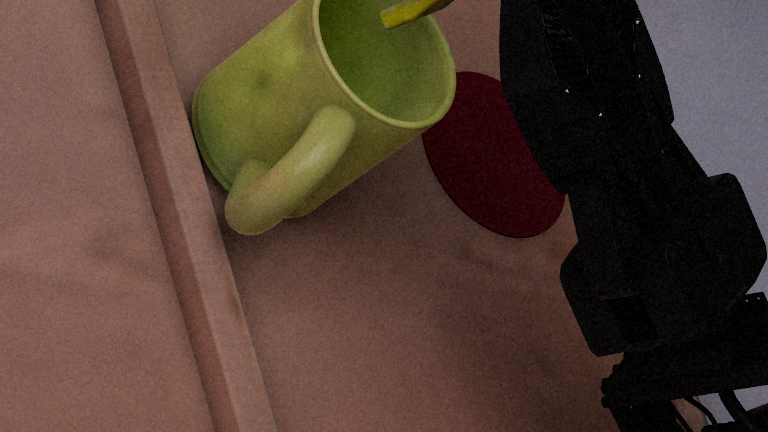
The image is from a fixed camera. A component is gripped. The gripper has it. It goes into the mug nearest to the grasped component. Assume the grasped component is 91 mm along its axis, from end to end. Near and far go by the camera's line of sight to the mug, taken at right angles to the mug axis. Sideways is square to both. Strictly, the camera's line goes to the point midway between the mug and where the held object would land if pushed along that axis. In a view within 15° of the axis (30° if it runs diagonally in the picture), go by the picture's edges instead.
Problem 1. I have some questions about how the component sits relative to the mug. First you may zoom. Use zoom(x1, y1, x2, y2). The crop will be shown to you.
zoom(230, 0, 500, 270)
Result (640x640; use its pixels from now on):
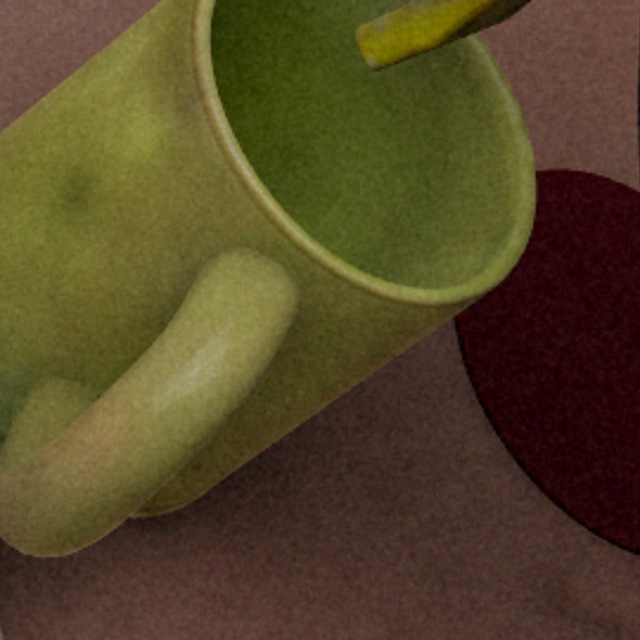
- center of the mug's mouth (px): (372, 109)
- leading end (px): (391, 39)
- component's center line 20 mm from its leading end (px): (472, 6)
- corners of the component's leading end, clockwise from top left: (347, 31), (416, 4), (434, 48), (365, 75)
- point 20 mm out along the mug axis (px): (440, 57)
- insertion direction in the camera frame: [-0.61, 0.43, 0.66]
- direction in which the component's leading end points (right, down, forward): [-0.74, 0.25, 0.63]
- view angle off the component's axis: 52.8 deg
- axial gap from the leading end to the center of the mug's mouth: 2.8 mm
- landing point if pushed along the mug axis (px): (381, 47)

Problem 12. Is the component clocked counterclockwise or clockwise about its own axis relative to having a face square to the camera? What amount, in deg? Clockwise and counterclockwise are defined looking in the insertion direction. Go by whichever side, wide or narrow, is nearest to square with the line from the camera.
clockwise, 0.2 deg

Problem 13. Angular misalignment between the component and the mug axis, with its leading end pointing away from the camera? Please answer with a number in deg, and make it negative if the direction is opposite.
-0.7

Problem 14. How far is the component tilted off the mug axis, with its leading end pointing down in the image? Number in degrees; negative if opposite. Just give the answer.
-12.4

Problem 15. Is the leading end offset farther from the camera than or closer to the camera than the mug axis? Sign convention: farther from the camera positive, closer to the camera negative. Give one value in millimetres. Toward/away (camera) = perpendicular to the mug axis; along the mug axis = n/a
13.0

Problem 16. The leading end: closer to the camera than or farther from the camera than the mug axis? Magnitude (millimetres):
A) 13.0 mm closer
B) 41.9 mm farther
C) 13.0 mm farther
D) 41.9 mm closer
C

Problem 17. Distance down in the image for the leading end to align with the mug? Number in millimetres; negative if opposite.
7.9
